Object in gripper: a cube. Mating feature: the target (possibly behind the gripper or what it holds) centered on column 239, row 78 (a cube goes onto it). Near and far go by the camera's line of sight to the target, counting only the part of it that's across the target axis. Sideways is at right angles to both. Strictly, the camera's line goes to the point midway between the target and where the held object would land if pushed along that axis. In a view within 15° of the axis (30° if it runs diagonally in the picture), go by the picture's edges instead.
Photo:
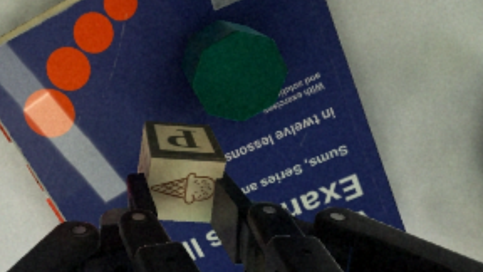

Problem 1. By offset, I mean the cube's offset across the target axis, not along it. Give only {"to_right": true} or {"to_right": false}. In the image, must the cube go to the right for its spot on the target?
{"to_right": true}
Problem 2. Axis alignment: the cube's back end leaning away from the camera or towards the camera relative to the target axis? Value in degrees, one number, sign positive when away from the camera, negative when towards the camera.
8
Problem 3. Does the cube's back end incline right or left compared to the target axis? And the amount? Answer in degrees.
right, 1°
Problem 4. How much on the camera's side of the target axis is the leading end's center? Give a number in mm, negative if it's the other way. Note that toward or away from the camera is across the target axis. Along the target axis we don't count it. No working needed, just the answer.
-17.7
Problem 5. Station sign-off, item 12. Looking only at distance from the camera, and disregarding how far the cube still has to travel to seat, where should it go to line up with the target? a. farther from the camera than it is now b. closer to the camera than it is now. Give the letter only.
b
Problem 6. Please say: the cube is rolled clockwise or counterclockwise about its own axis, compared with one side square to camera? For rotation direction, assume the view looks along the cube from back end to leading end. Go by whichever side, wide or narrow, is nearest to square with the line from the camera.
clockwise
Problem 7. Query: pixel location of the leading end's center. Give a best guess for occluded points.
(171, 152)
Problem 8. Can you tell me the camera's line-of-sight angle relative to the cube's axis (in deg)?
32°
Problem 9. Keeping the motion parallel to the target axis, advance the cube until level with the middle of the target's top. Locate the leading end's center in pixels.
(171, 149)
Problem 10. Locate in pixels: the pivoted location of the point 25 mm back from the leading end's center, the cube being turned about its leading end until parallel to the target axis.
(176, 179)
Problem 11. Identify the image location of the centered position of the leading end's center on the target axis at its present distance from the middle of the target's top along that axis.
(241, 80)
